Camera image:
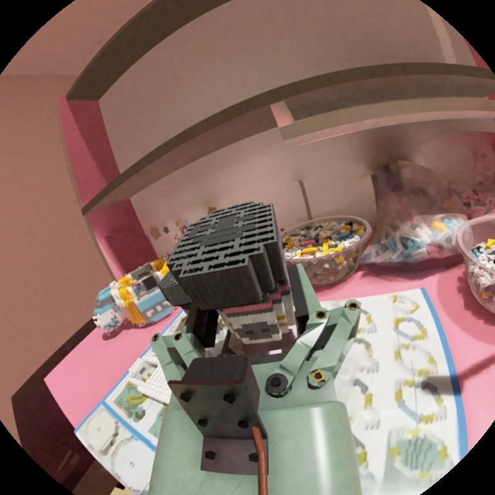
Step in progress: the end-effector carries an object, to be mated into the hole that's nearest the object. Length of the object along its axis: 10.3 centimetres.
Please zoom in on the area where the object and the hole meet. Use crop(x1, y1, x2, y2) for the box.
crop(150, 220, 350, 420)
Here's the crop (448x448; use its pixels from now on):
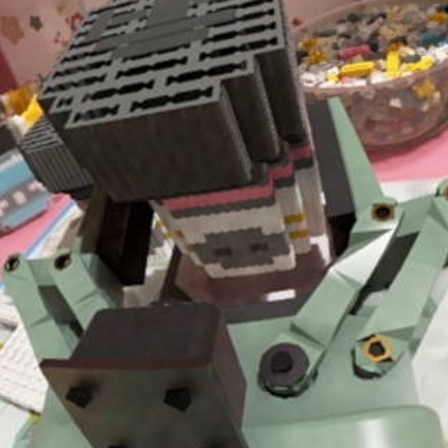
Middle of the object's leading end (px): (253, 222)
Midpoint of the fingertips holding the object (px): (227, 132)
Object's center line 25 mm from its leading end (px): (238, 185)
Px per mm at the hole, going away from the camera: 1.5
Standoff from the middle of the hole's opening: 12.3 mm
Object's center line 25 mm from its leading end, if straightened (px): (234, 177)
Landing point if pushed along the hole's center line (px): (261, 242)
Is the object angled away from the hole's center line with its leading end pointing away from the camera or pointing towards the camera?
Away
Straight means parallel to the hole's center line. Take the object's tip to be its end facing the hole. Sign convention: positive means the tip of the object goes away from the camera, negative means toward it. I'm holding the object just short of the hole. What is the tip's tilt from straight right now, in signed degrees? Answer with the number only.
13
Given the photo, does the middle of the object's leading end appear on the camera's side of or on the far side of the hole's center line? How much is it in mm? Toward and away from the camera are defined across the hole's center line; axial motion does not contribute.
1.0 mm to the far side
